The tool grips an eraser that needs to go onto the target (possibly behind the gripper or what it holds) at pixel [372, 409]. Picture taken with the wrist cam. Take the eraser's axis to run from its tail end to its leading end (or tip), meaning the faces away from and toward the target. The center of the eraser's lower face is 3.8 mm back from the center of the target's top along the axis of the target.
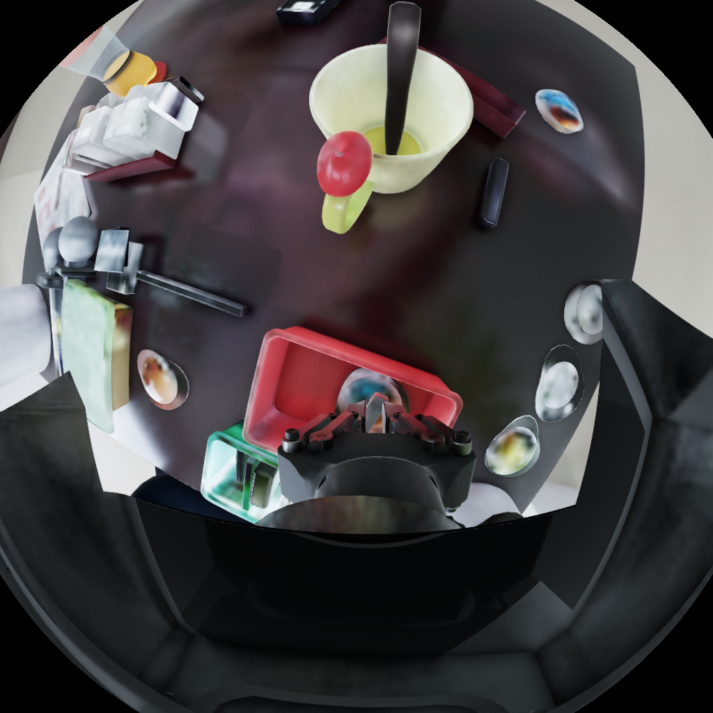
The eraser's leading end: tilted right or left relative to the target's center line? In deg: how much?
0°
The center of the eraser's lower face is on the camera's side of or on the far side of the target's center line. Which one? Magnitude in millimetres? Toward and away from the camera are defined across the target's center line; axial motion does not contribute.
Camera's side, 0.3 mm
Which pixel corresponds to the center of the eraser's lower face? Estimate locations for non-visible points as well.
(371, 410)
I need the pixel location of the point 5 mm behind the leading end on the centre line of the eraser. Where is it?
(371, 413)
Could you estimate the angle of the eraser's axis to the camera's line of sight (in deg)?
28°
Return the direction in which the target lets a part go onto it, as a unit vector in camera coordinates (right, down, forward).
[0.07, -0.23, 0.97]
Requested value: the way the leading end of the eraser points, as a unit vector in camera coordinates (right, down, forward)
[0.07, -0.29, 0.95]
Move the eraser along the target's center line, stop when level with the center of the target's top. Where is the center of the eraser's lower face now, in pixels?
(371, 408)
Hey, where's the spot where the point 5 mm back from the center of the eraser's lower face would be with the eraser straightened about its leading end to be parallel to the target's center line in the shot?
(371, 412)
